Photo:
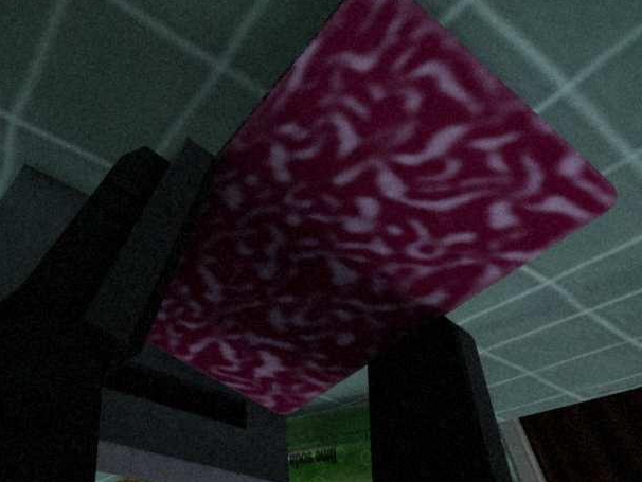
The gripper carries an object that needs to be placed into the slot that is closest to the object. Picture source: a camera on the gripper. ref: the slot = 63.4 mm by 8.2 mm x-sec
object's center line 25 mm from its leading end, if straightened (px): (254, 328)
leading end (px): (191, 365)
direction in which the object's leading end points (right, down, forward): [-0.59, 0.67, 0.45]
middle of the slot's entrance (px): (156, 385)
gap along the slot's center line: 18.1 mm
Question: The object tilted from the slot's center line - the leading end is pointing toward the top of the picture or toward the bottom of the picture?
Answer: down
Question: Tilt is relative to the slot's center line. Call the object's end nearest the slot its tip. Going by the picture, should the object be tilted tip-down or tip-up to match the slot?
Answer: tip-up
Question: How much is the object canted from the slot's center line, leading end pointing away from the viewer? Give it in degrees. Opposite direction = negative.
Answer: -5
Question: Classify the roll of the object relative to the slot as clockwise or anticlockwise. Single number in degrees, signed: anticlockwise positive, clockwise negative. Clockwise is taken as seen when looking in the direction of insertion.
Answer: -11
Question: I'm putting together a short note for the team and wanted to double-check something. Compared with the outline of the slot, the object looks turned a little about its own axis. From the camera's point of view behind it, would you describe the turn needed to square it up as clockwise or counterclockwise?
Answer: Counterclockwise
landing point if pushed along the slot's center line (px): (155, 386)
